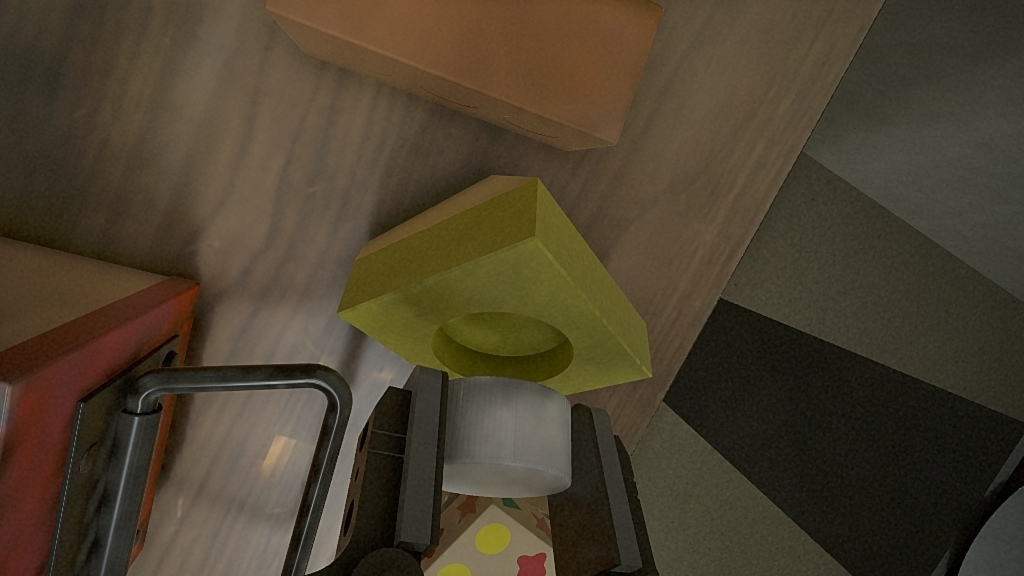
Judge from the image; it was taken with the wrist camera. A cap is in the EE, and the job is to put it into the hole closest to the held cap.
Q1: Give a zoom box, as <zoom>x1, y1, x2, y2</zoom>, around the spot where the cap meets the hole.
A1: <zoom>410, 166, 820, 576</zoom>
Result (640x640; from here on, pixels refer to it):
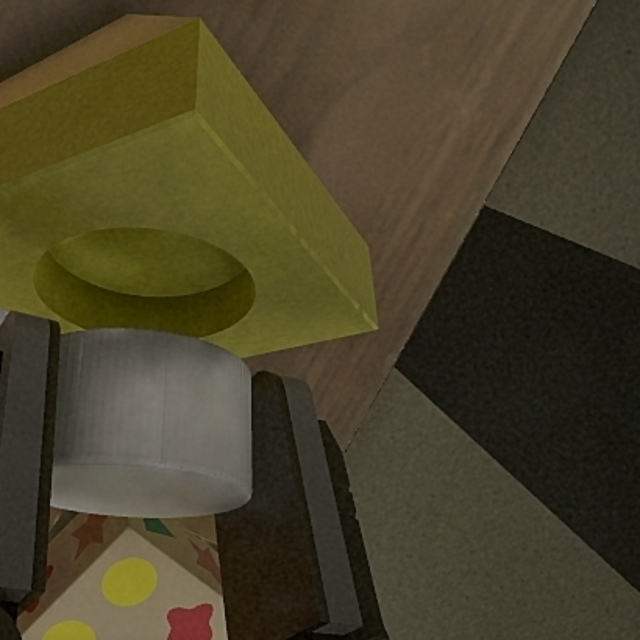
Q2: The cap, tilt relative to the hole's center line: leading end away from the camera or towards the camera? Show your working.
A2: If it were straight, the cap would be seen about 66° from end-on
It's seen about 70° from end-on
Its tail end leans 70 - 66 = 4° away from the camera, so its leading end points towards the camera
Final answer: Towards
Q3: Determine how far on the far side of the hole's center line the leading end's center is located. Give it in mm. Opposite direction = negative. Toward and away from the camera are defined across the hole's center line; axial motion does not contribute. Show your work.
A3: Leading end at (135, 373), hole at (143, 291)
Gap along the axis ≈ 22.6 mm
Pushed straight in, it lands at (146, 254)
Its miss has a component of 36.9 px towards the camera
Scale that way ≈ 2.82 px/mm
Offset = 36.9 / 2.82 = 13.1 mm
Final answer: -13.1
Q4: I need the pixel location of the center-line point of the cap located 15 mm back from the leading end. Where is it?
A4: (129, 469)
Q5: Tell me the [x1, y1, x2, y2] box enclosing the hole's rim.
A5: [33, 227, 255, 342]
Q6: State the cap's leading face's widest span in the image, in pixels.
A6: 230 px
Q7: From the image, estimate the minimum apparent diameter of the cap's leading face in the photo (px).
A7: 80 px
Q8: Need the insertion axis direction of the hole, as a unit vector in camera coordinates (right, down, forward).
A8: [0.07, -0.79, 0.61]
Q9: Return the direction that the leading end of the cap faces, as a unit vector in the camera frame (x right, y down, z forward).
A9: [0.05, -0.84, 0.55]
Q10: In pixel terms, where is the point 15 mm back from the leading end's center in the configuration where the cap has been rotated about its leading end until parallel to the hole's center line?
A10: (127, 467)
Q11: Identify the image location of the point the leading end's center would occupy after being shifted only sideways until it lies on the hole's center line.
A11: (133, 404)
